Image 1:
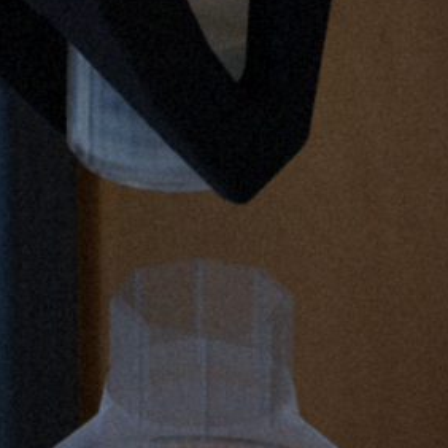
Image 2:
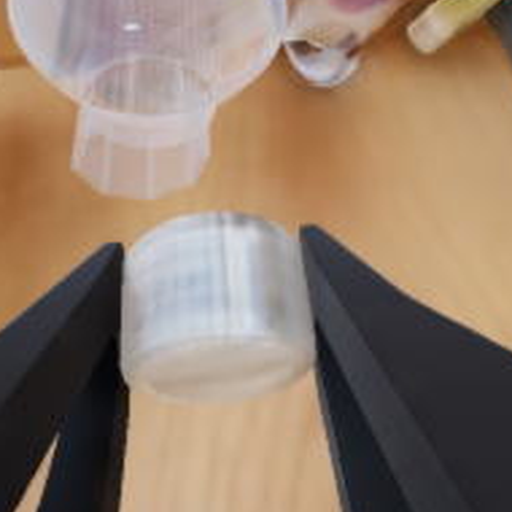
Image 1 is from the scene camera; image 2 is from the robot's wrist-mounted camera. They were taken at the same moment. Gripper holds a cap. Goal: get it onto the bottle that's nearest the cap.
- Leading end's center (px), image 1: (177, 151)
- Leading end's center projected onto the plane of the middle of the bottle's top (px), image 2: (209, 180)
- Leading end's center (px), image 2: (213, 254)
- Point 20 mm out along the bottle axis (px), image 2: (137, 267)
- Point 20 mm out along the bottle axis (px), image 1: (204, 158)

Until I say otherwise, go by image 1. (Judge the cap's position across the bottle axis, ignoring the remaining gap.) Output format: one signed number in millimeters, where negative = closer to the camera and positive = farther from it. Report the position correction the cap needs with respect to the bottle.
-13
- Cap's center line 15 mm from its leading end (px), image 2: (218, 344)
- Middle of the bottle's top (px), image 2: (140, 162)
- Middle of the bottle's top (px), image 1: (202, 297)
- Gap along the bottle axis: 15 mm

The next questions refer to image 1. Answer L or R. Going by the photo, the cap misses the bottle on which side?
L

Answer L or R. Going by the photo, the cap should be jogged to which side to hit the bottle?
R
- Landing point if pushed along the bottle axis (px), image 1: (176, 253)
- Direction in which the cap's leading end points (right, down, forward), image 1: [0.01, 0.88, 0.47]

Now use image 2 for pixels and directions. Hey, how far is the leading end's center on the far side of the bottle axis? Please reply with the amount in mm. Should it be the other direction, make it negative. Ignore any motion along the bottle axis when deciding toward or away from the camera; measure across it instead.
6

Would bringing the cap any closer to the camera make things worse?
No
